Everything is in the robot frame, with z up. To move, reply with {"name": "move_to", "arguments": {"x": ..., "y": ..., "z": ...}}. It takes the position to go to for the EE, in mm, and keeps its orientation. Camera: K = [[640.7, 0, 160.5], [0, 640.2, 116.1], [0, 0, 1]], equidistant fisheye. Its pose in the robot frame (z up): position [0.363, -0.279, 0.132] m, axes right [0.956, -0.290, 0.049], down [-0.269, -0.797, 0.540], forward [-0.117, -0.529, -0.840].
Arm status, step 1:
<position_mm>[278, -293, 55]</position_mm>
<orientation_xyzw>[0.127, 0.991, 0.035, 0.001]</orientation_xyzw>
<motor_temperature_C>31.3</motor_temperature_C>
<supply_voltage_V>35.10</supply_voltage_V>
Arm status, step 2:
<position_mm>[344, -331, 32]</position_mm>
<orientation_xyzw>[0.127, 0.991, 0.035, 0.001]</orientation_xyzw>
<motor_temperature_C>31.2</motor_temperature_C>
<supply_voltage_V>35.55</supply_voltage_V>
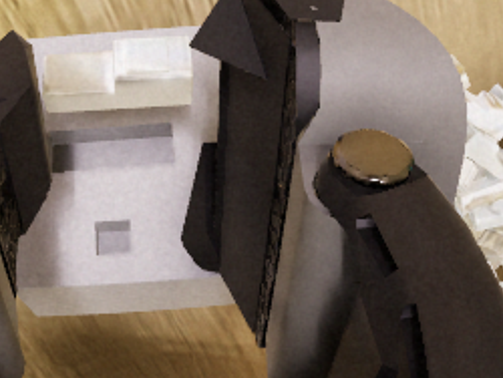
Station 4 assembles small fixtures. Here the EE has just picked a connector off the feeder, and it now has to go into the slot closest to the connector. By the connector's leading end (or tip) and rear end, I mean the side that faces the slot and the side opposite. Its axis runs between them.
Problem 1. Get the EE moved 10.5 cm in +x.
{"name": "move_to", "arguments": {"x": 449, "y": -331, "z": 32}}
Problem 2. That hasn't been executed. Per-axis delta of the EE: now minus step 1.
[66, -38, -23]
